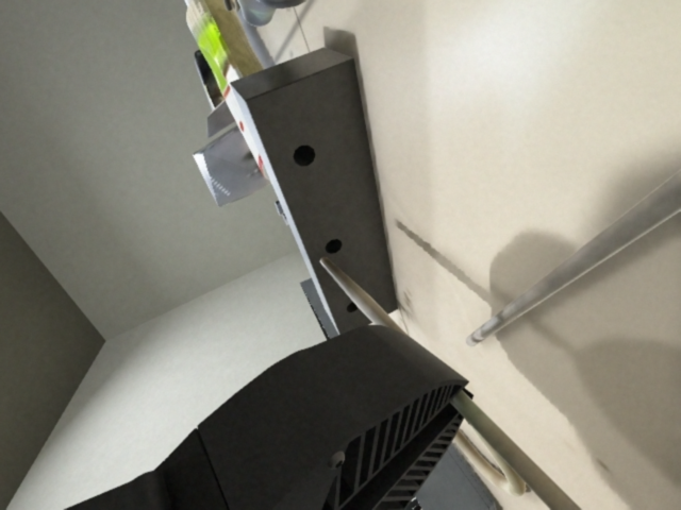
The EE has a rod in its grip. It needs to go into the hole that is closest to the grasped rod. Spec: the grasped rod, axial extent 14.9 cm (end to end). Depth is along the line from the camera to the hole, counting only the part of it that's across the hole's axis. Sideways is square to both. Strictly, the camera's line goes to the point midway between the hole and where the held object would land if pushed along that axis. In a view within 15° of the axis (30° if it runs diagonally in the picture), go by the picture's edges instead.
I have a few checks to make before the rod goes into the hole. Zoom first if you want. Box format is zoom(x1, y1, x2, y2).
zoom(260, 220, 370, 330)
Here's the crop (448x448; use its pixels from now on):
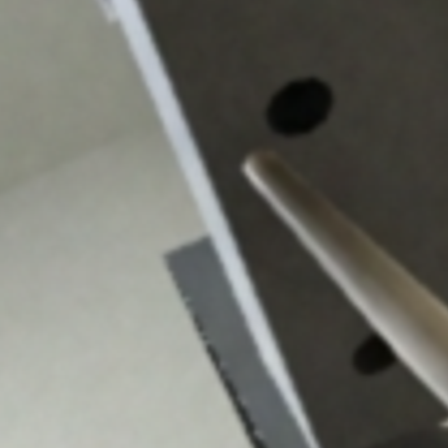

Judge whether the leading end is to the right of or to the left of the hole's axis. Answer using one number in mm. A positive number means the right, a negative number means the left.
-8

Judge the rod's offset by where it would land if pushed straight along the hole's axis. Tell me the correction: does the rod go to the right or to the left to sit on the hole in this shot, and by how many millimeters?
To the right, 8 millimeters

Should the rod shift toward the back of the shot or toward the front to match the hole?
Toward the back

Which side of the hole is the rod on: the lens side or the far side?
the lens side

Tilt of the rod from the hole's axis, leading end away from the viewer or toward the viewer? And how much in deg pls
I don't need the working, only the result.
away, 5 degrees

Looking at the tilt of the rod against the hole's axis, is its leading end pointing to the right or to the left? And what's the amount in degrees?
left, 7 degrees
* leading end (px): (259, 163)
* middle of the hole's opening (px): (300, 107)
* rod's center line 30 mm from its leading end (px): (389, 297)
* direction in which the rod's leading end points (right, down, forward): [-0.47, -0.44, 0.77]
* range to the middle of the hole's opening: 17.4 cm
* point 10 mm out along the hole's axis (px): (332, 153)
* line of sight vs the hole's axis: 43 degrees
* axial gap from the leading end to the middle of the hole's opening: 10 mm
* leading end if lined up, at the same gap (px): (333, 154)
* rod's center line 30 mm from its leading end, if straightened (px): (369, 334)
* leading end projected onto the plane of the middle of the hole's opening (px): (228, 115)
